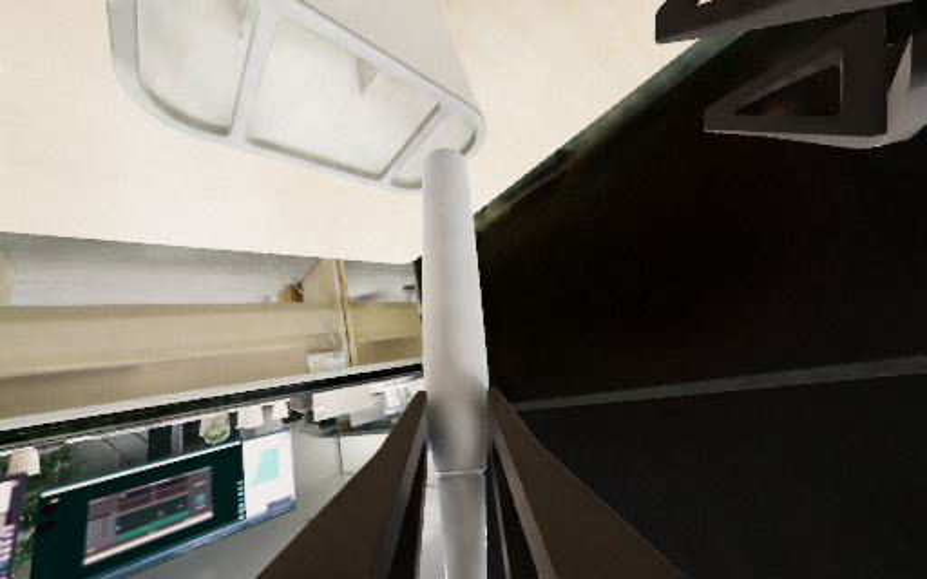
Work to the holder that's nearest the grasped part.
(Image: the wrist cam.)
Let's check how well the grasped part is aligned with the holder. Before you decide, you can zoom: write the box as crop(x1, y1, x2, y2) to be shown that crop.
crop(250, 0, 620, 370)
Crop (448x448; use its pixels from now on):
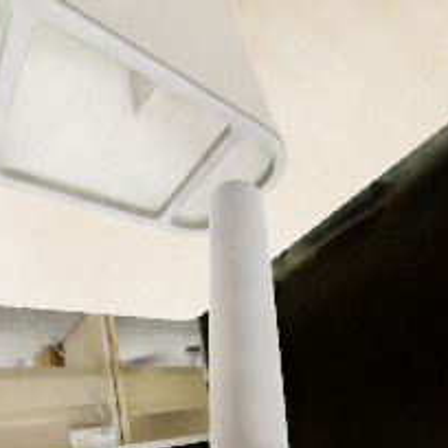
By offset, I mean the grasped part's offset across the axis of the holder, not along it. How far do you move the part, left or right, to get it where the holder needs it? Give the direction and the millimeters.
4.3 mm left
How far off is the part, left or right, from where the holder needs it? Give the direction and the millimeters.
4.3 mm right
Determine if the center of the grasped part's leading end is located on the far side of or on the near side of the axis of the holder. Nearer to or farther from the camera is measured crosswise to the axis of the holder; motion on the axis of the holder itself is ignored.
Near side
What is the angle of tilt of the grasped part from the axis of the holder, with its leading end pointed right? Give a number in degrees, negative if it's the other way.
7.7
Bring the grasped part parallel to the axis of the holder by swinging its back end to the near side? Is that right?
No
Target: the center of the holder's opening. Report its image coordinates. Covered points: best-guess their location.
[225, 194]
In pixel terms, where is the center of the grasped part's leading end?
[236, 201]
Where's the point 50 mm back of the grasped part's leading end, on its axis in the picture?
[241, 288]
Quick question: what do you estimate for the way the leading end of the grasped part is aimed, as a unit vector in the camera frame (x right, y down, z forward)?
[-0.06, -0.87, 0.49]
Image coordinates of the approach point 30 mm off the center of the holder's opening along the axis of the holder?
[238, 246]
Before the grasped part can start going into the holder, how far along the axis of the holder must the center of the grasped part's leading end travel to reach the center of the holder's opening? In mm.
14.7 mm
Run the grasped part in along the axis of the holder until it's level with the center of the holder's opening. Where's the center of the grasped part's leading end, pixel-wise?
[229, 175]
